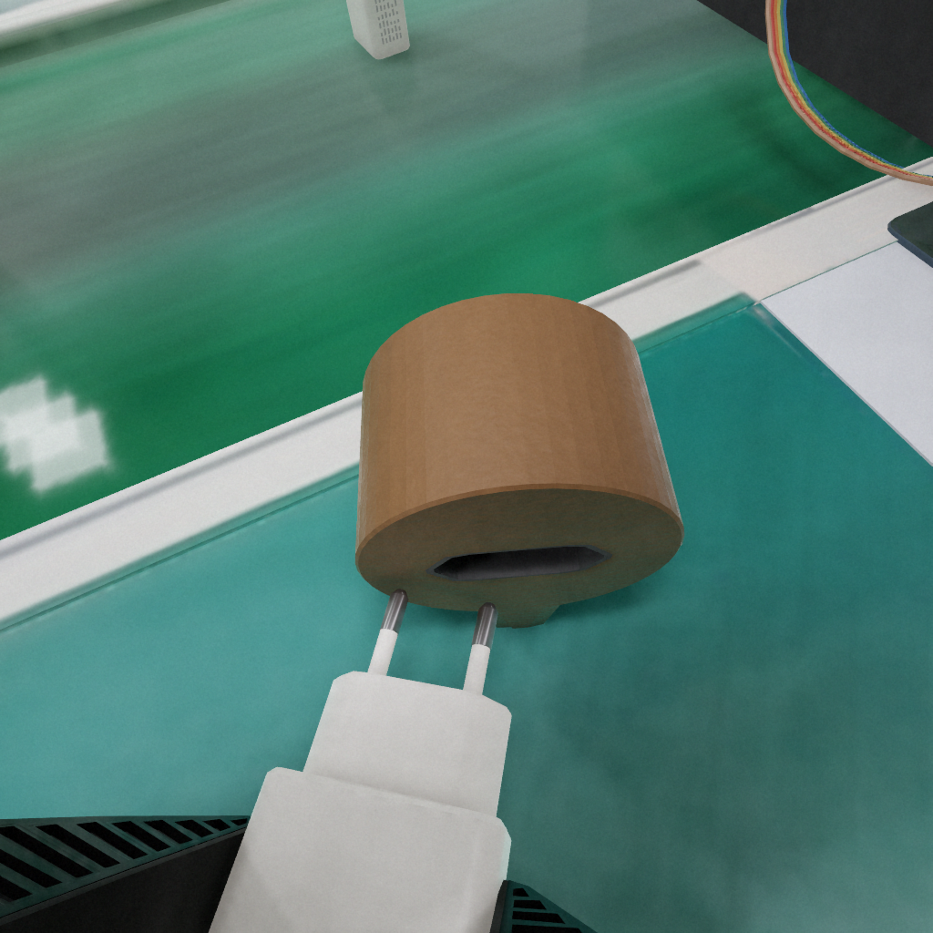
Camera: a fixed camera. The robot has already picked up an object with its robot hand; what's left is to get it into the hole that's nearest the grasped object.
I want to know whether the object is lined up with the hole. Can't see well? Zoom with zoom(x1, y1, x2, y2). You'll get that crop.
zoom(200, 403, 730, 933)
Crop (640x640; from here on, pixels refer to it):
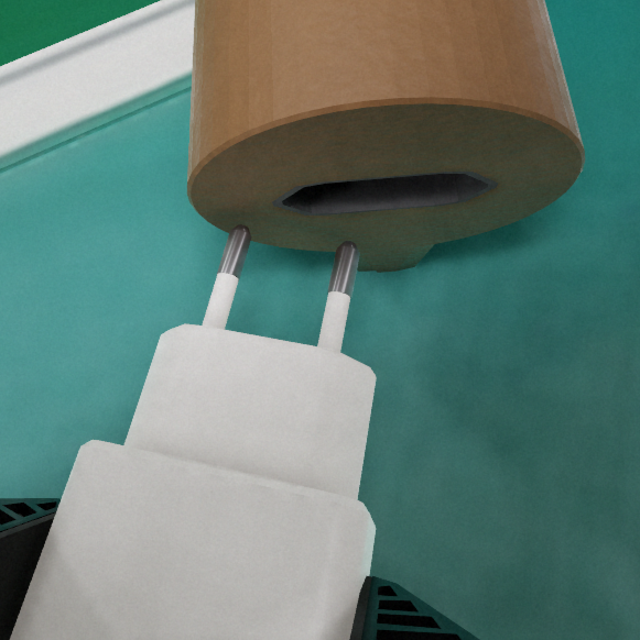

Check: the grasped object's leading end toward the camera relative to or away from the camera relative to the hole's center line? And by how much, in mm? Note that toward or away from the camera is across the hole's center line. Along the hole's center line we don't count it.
away, 3 mm

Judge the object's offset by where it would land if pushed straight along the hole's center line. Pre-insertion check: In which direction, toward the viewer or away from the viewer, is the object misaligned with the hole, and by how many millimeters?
Away from the viewer, 3 mm

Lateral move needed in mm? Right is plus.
15 mm

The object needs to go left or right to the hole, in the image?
Right

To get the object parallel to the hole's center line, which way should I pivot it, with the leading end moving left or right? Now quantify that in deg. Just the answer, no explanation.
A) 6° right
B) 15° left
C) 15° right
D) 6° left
B

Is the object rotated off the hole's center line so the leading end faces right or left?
right

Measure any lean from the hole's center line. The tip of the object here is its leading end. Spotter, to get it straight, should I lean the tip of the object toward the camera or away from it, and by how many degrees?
Toward the camera, 6°

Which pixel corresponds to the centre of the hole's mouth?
(384, 194)

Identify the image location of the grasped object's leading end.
(295, 235)

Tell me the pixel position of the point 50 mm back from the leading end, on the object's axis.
(206, 594)

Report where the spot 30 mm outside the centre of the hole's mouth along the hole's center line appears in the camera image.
(404, 387)

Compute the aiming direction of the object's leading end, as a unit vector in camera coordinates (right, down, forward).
[0.20, -0.79, 0.58]

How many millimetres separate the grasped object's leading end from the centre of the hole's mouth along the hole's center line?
5 mm

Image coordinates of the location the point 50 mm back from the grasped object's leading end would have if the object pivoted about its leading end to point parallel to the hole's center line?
(308, 601)

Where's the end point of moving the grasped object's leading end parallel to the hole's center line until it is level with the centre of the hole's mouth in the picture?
(294, 206)
